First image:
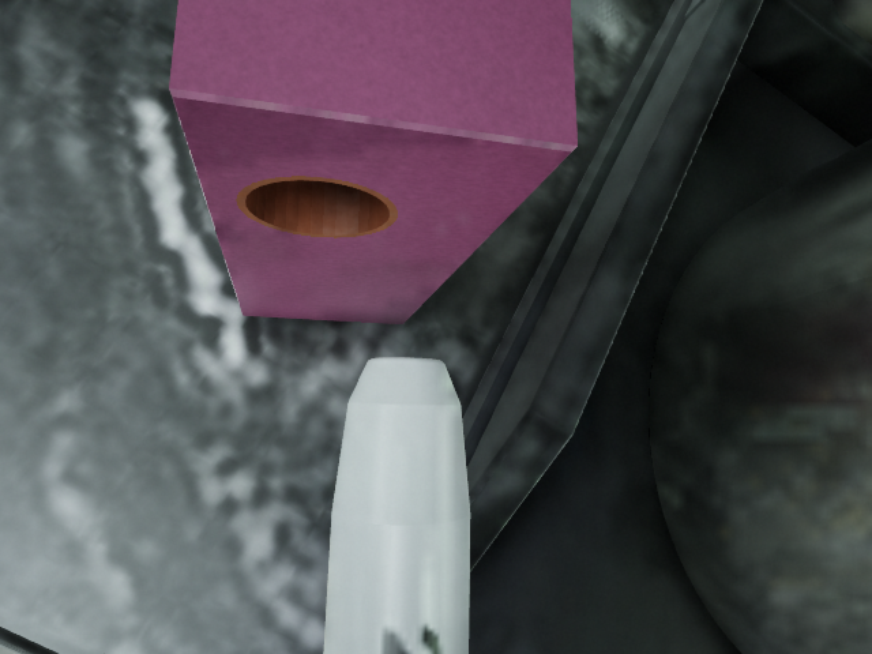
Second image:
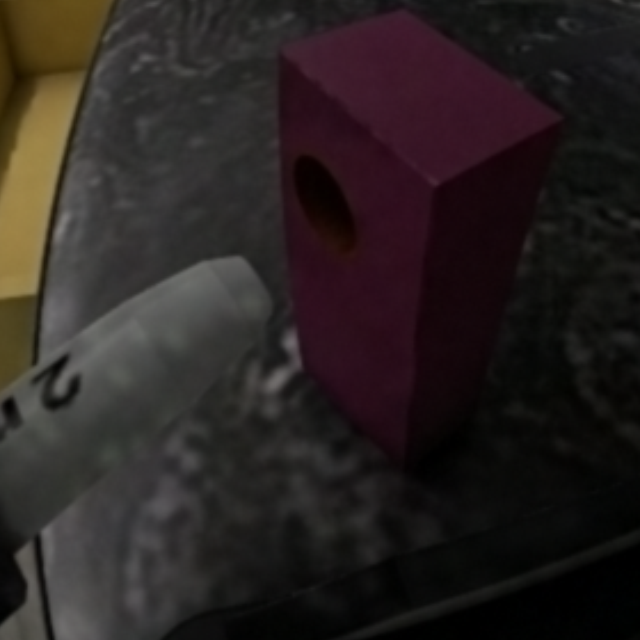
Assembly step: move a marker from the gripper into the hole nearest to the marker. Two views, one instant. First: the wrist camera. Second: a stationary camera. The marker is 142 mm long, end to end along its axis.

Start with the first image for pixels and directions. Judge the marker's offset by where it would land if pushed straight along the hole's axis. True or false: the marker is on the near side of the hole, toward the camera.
True
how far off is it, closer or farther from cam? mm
closer, 4.7 mm
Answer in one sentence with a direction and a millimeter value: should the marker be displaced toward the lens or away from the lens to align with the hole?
It should be displaced 4.7 mm away from the lens.
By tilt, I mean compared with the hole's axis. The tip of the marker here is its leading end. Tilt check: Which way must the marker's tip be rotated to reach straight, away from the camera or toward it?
The tip must be rotated 5° away from the camera.
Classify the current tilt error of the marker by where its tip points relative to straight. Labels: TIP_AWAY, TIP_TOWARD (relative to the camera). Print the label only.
TIP_TOWARD
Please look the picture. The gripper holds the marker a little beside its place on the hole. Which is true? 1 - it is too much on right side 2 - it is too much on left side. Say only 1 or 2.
1
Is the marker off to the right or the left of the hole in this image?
The right
